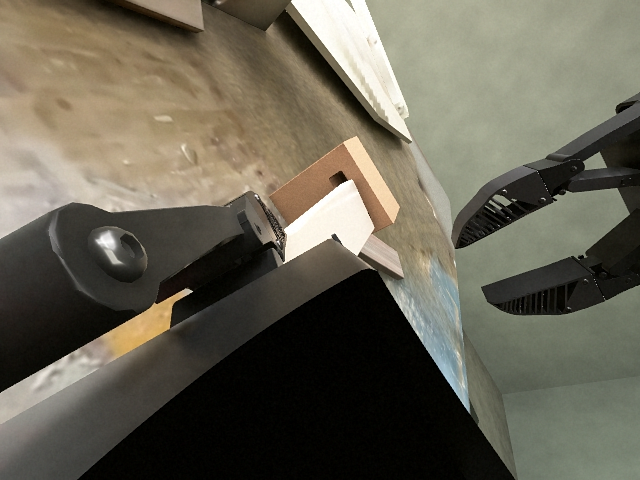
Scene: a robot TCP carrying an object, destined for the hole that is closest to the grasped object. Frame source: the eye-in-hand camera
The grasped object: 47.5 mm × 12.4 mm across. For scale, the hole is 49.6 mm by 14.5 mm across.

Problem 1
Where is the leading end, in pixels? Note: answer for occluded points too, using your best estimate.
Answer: (357, 206)
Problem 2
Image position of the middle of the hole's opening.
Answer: (350, 198)
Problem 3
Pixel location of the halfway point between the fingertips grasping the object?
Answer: (286, 284)
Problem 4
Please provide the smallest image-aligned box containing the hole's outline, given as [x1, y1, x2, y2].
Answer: [328, 169, 371, 225]
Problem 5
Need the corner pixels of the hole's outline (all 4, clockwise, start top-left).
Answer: (328, 178), (341, 169), (371, 218), (358, 225)
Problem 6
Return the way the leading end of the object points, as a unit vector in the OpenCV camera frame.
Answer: [0.40, -0.43, 0.81]
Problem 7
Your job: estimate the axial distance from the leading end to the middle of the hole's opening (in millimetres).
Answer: 3.0
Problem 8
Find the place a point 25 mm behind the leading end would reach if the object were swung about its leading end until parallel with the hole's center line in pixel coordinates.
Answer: (350, 216)
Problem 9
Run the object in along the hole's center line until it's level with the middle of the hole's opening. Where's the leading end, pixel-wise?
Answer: (358, 205)
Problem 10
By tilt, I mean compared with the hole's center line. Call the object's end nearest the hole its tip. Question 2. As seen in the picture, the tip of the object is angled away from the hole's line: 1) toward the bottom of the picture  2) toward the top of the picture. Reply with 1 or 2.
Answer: 2
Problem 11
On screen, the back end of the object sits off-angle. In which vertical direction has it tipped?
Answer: Down
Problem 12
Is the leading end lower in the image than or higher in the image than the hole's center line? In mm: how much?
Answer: 5.7 mm lower
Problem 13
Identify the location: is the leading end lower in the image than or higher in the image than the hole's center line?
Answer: Lower
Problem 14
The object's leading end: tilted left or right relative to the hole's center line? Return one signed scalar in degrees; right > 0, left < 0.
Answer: 3.2
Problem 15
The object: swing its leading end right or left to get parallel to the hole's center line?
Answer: Left
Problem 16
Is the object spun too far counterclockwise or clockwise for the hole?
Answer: Clockwise
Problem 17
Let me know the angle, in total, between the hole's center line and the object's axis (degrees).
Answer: 3.7
